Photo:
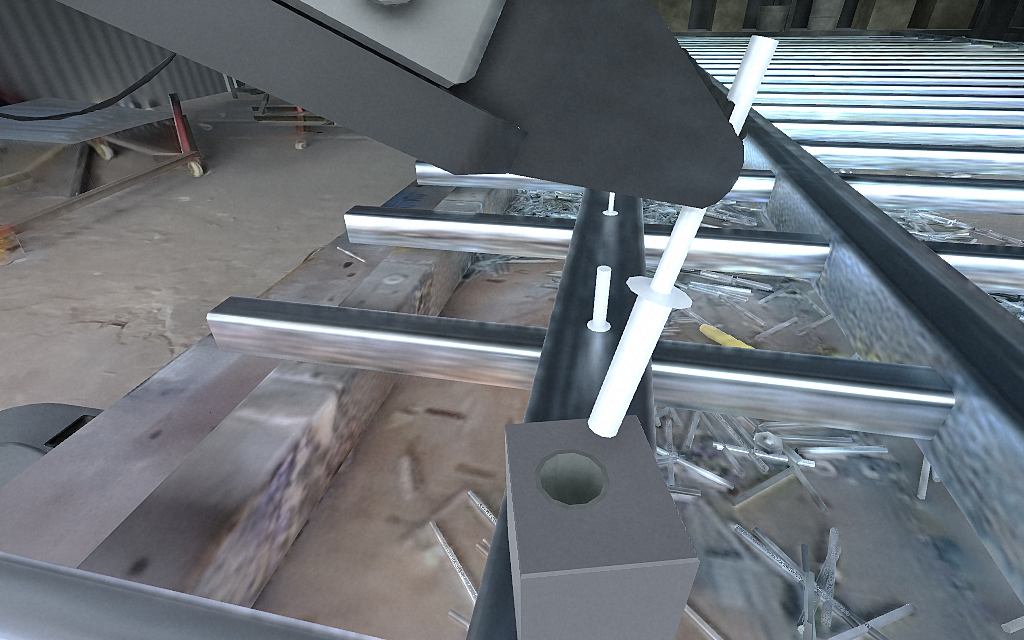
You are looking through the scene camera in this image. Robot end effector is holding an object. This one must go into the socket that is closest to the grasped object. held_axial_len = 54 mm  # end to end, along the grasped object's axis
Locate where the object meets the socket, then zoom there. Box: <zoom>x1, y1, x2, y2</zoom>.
<zoom>370, 210, 730, 570</zoom>
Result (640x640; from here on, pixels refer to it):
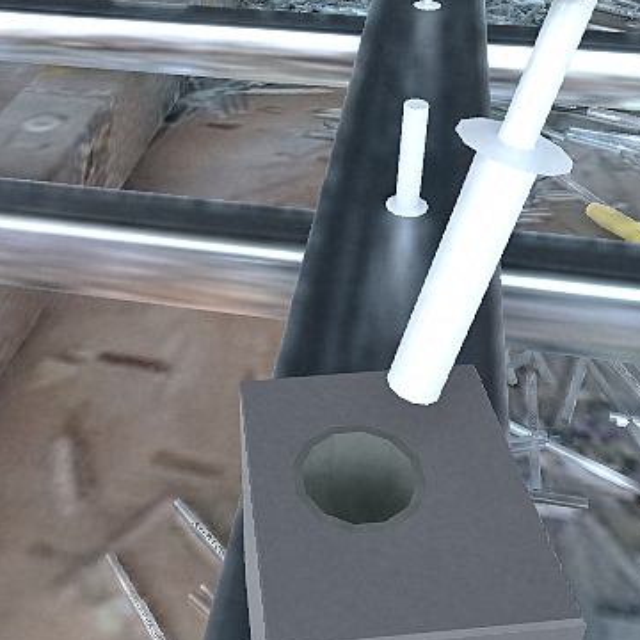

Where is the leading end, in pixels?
(413, 384)

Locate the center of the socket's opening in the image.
(358, 475)

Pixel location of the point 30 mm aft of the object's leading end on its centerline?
(544, 72)

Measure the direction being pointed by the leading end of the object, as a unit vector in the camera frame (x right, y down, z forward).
[-0.22, 0.85, 0.48]

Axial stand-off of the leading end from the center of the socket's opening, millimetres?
13.2 mm

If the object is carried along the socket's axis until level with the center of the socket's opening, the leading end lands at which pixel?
(401, 484)

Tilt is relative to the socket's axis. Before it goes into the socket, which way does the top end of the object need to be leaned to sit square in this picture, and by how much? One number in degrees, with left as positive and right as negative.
13°

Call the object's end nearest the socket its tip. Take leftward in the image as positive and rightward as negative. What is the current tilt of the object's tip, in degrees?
13°

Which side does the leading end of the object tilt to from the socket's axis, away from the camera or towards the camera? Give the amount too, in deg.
towards, 6 degrees

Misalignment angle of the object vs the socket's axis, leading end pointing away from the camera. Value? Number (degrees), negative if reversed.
-6
